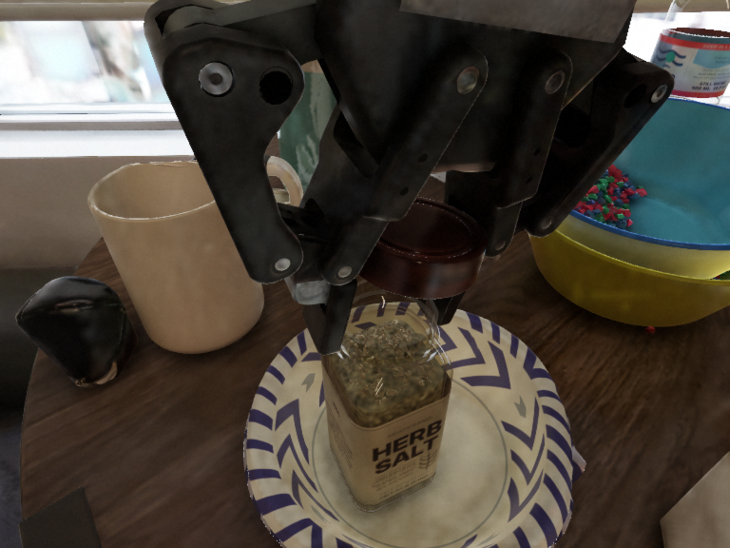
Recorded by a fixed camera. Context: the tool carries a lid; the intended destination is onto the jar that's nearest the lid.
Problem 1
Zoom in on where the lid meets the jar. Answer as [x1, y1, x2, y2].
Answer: [260, 180, 530, 450]
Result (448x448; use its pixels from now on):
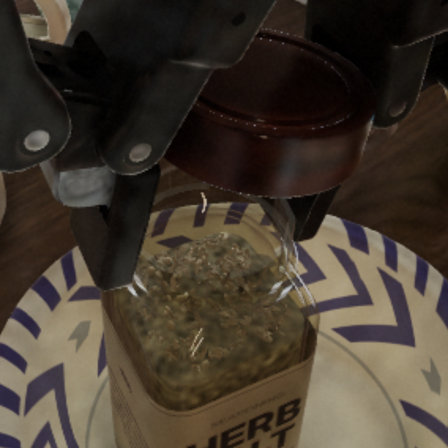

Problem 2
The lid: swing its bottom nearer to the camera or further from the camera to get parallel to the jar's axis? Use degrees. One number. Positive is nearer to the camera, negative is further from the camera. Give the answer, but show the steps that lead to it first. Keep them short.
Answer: Bottom at (250, 130)
10 mm back along its center line: (260, 85)
If it were straight, that would be at (254, 87)
The difference has a component of 2.7 px further from the camera
At about 2.98 px/mm, that's 2.7 / 2.98 = 0.9 mm
Its rear end leans asin(0.9 / 10) = 5° that way, so its bottom points nearer to the camera
Answer: -5

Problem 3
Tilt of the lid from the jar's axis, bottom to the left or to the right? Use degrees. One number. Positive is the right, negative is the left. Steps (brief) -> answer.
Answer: Bottom at (250, 130)
10 mm back along its center line: (260, 85)
If it were straight, that would be at (254, 87)
The difference has a component of 6.3 px to the right
At about 5.41 px/mm, that's 6.3 / 5.41 = 1.2 mm
Its rear end leans asin(1.2 / 10) = 7° that way, so its bottom points to the left
Answer: -7

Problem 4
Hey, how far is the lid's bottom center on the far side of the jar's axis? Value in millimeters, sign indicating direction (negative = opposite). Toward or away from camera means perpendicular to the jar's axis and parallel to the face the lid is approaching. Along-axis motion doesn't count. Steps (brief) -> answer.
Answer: Bottom at (250, 130), jar at (208, 215)
Gap along the axis ≈ 24.3 mm
Pushed straight on, it lands at (243, 221)
Its miss has a component of 3.0 px nearer to the camera
Scale that way ≈ 3.21 px/mm
Offset = 3.0 / 3.21 = 0.9 mm
Answer: -0.9
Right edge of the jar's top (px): (295, 221)
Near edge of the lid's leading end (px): (251, 197)
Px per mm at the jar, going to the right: 4.6
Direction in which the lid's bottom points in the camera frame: [-0.12, 0.82, 0.56]
